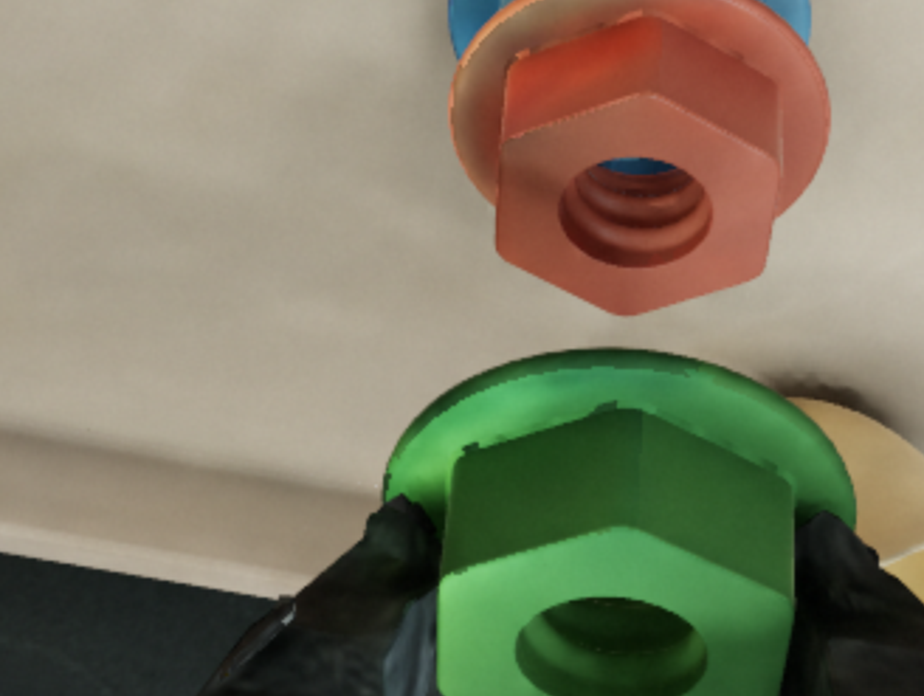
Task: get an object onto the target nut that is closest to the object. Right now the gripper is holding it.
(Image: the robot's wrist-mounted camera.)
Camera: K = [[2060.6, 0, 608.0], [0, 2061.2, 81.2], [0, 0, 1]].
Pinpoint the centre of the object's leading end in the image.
(618, 501)

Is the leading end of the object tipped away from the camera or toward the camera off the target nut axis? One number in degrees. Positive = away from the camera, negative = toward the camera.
+1

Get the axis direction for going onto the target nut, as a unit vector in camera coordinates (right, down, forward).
[0.04, -0.65, 0.76]

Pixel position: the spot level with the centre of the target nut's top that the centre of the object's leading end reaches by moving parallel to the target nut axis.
(632, 196)

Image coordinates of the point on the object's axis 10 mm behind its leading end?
(612, 616)

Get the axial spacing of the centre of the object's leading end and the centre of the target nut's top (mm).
32.3 mm

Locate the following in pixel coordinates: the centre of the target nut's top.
(634, 215)

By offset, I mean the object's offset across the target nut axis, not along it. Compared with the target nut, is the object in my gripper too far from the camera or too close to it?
It's too close to the camera.

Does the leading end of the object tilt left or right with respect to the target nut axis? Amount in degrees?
0°
